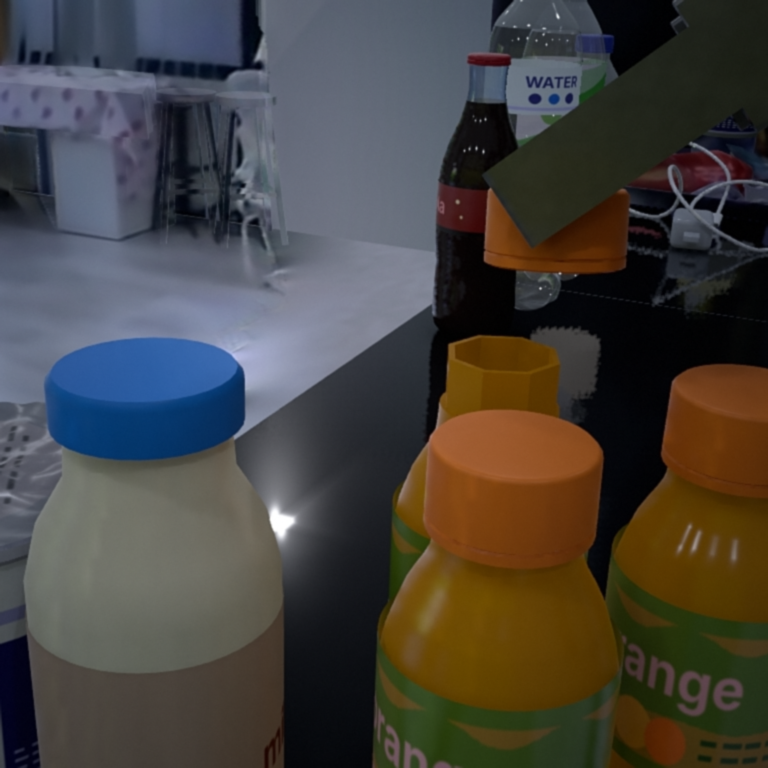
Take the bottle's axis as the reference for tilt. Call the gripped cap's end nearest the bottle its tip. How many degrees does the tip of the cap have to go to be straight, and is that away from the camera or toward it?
8.3°, away from the camera
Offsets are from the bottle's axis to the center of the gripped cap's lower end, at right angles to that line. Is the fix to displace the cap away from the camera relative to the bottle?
No
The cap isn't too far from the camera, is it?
Yes, it is.
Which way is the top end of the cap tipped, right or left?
It's tipped left.
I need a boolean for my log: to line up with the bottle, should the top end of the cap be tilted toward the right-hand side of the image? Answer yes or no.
yes
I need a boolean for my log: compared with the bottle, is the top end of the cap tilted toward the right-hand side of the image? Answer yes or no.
no
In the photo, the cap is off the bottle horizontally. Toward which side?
The right side
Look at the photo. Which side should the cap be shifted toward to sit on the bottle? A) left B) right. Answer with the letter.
A
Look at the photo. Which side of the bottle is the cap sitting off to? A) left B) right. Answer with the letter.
B
